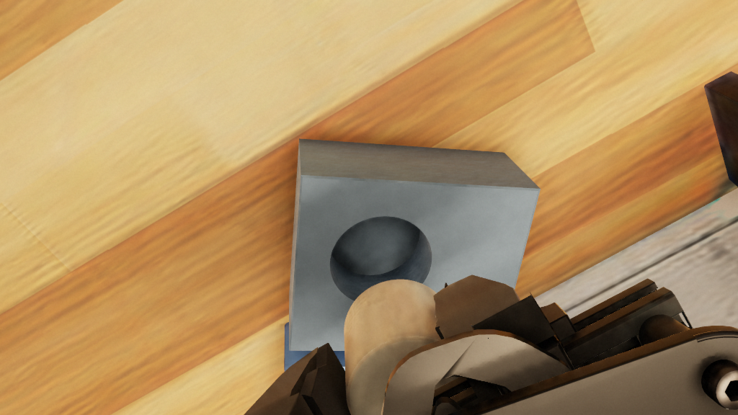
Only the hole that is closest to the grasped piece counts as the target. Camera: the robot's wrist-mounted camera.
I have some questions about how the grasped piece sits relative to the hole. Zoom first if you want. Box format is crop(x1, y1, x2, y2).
crop(260, 155, 520, 415)
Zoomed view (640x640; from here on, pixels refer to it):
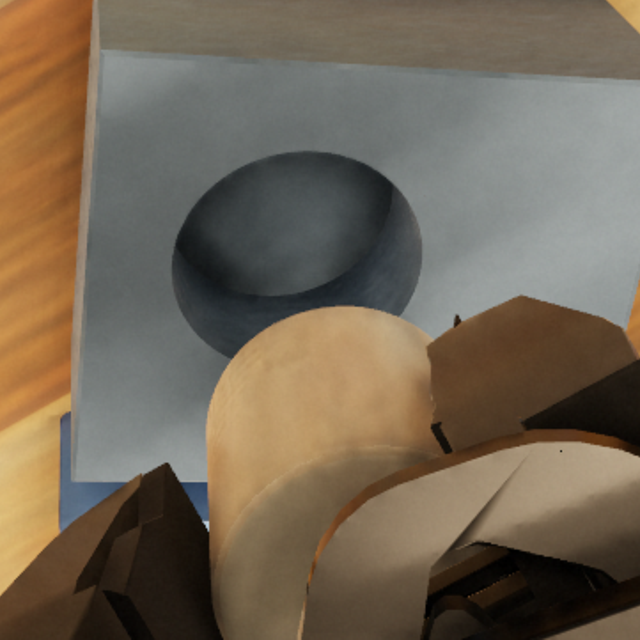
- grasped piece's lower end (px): (337, 422)
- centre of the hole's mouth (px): (298, 265)
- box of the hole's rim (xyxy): [171, 151, 421, 370]
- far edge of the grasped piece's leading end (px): (368, 532)
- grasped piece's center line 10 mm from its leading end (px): (348, 470)
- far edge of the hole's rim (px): (326, 365)
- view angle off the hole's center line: 31.9°
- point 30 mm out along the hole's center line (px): (339, 409)
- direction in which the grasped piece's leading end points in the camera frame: [-0.06, -0.29, 0.95]
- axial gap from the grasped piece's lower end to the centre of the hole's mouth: 27 mm
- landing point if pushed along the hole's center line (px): (302, 293)
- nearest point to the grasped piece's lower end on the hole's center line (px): (333, 391)
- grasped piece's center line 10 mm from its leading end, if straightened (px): (354, 481)

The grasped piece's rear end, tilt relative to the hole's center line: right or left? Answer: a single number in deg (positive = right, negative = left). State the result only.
-1.8

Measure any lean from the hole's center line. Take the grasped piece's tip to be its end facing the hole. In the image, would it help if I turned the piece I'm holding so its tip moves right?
No

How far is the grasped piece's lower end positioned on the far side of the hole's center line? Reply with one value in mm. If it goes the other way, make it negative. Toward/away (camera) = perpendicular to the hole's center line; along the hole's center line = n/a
4

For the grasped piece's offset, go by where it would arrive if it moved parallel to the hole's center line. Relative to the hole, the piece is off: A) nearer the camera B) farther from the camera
B

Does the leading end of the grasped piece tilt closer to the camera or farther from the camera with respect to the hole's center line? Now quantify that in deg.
farther, 8.9°

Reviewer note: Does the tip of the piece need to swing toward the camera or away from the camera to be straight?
The tip needs to swing 8.9° toward the camera.
